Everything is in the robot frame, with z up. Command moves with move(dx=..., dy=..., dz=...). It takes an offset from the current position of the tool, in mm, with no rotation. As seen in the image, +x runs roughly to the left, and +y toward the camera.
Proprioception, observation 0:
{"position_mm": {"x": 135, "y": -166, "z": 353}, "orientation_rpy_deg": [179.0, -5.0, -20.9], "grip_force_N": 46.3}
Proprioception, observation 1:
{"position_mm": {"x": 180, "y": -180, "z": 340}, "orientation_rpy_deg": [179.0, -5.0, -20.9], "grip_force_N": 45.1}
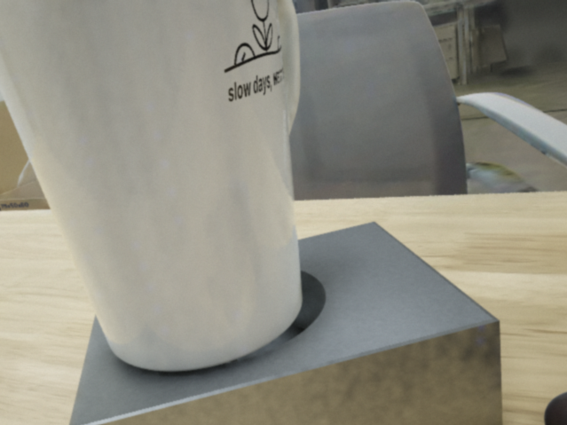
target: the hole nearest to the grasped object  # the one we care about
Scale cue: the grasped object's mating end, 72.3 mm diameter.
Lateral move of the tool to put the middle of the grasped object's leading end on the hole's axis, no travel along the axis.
move(dx=-6, dy=-6, dz=0)
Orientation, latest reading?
[179.0, -5.0, -20.9]
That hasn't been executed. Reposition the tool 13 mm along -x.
move(dx=-13, dy=0, dz=0)
